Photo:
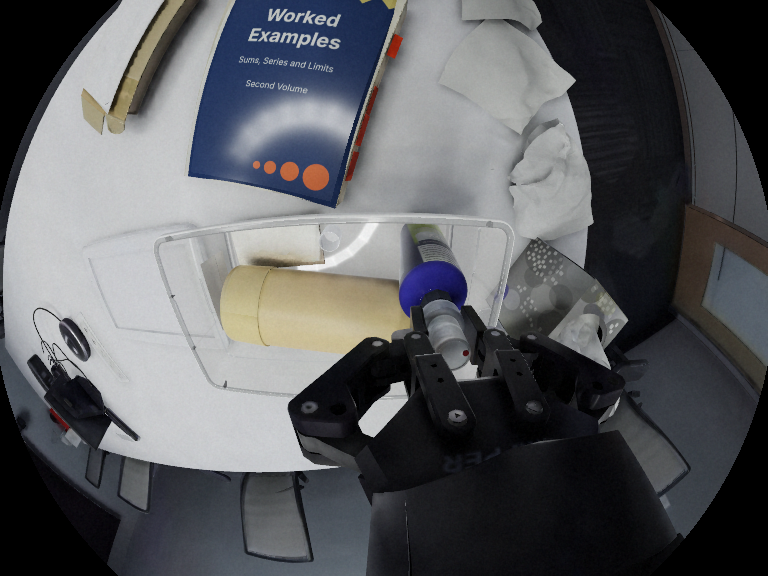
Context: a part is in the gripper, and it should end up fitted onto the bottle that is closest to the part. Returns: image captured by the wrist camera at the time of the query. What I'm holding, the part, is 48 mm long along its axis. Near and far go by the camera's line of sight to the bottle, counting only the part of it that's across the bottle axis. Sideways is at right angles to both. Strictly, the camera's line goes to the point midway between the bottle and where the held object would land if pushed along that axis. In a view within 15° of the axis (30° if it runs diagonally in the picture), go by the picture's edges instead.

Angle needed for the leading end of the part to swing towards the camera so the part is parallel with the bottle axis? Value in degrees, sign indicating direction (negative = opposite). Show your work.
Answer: If it were straight, the part would be seen about 38° from end-on
It's seen about 24° from end-on
Its tail end leans 38 - 24 = 14° nearer to the camera, so its leading end points further from the camera
Answer: 14

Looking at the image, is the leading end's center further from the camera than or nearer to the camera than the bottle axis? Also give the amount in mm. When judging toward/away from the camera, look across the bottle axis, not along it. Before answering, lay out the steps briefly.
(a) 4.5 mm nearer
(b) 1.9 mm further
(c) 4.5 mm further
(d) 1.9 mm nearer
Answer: Leading end at (439, 319), bottle at (439, 312)
Gap along the axis ≈ 4.7 mm
Pushed straight on, it lands at (438, 315)
Its miss has a component of 2.3 px further from the camera
Scale that way ≈ 1.22 px/mm
Offset = 2.3 / 1.22 = 1.9 mm
Answer: b
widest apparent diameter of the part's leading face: 43 px
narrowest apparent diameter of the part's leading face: 39 px
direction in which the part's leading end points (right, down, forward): [0.02, -0.25, 0.97]
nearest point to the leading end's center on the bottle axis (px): (441, 316)
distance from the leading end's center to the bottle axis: 2.5 mm
